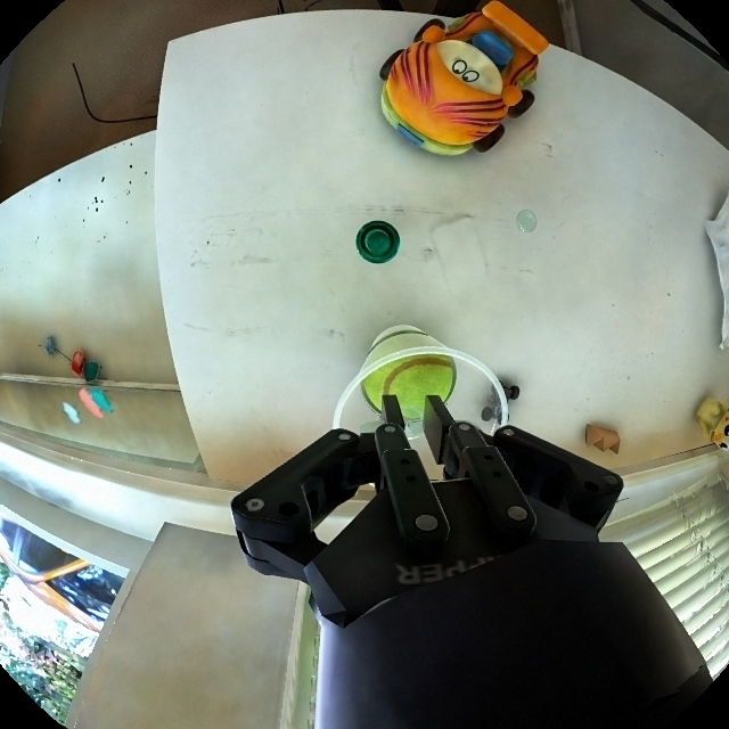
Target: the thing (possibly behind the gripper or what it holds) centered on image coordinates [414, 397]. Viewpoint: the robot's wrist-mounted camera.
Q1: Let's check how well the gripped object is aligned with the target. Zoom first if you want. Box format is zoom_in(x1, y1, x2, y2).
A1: zoom_in(330, 350, 450, 470)
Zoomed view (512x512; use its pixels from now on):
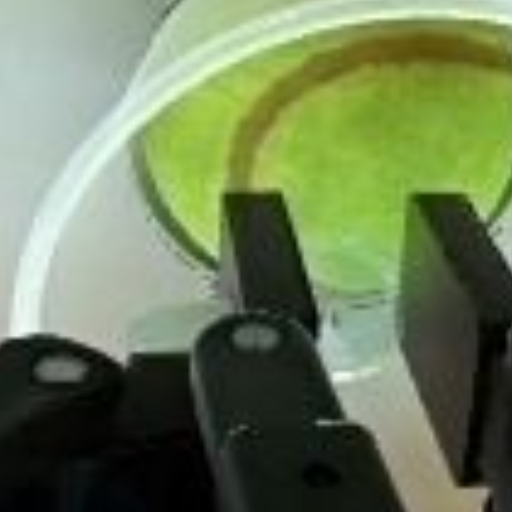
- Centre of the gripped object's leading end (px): [331, 300]
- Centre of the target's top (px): [358, 200]
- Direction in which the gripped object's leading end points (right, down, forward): [-0.03, -0.33, 0.94]
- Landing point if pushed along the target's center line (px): [309, 194]
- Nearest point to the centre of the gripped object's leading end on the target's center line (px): [386, 306]
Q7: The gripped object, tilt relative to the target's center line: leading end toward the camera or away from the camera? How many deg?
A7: Away, 5 deg
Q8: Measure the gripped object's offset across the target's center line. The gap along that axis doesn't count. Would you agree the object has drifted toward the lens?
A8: Yes
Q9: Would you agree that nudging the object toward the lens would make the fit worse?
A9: Yes
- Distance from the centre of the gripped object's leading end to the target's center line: 7.5 mm
